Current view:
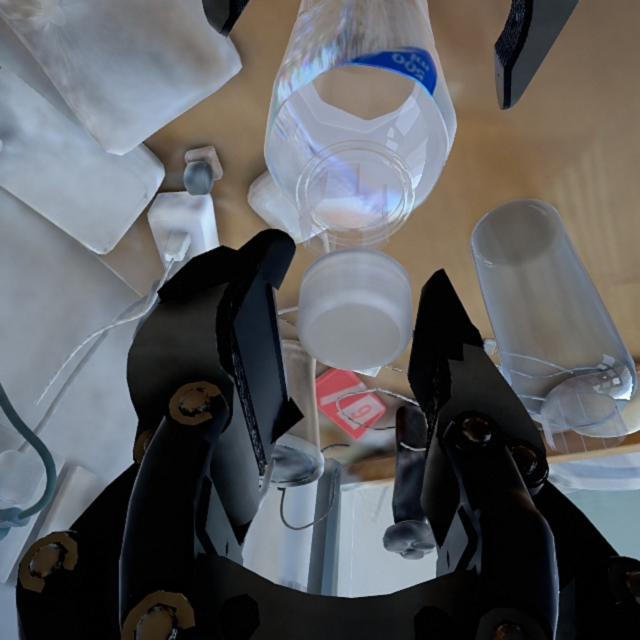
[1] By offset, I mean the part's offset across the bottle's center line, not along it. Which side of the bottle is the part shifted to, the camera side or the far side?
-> The far side, 14.4 mm.
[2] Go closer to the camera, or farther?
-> Closer.
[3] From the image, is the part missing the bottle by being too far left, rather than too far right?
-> No
